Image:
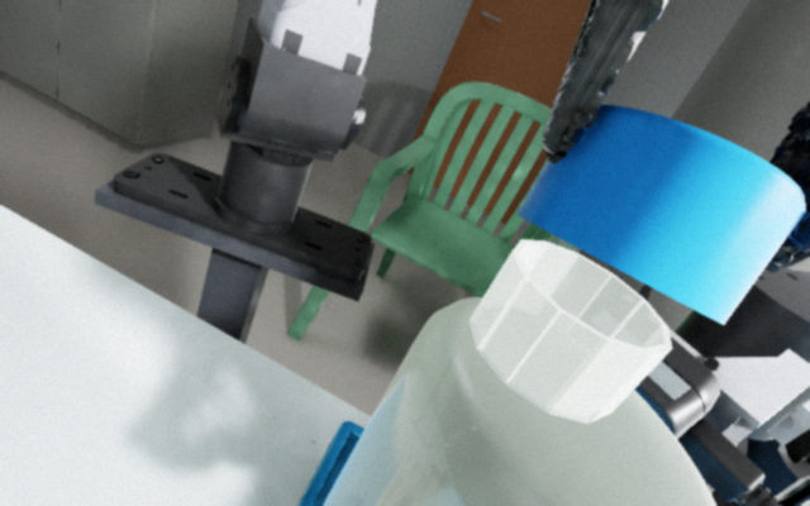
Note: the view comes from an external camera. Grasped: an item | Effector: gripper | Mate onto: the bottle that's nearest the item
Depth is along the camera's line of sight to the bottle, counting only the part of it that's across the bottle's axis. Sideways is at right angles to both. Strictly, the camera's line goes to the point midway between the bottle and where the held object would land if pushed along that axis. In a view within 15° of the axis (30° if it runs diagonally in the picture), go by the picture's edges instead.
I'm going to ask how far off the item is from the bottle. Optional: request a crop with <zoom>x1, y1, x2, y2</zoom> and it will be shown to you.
<zoom>430, 80, 800, 450</zoom>
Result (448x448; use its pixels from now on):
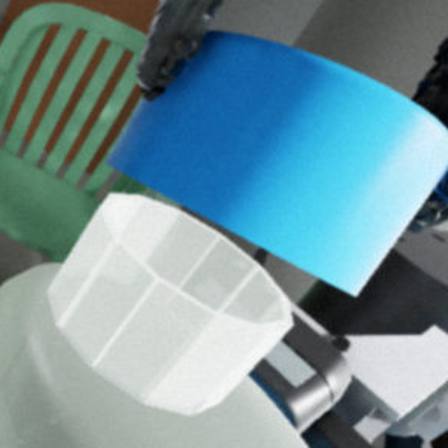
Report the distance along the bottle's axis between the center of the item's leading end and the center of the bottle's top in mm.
6.2 mm
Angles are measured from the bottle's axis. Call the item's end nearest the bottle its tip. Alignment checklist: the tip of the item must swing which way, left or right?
left
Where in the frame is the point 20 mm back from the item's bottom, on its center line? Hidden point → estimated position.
[296, 102]
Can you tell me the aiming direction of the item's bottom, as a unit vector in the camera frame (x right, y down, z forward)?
[-0.46, 0.87, 0.19]
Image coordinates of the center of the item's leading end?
[219, 223]
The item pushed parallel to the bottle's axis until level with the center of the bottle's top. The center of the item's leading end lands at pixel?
[195, 254]
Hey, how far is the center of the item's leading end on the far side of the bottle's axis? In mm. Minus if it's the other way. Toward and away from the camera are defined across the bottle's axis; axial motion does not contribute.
-0.3
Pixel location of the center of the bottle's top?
[194, 253]
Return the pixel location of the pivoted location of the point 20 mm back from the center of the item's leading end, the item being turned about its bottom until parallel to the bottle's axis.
[309, 105]
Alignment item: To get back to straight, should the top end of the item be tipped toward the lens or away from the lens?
The top end should be tipped 16° toward the lens.
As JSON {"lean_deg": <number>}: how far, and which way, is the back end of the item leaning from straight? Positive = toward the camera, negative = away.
{"lean_deg": -16}
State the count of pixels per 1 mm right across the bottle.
6.9
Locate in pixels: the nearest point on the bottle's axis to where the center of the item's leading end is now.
[217, 222]
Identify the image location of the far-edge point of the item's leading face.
[221, 224]
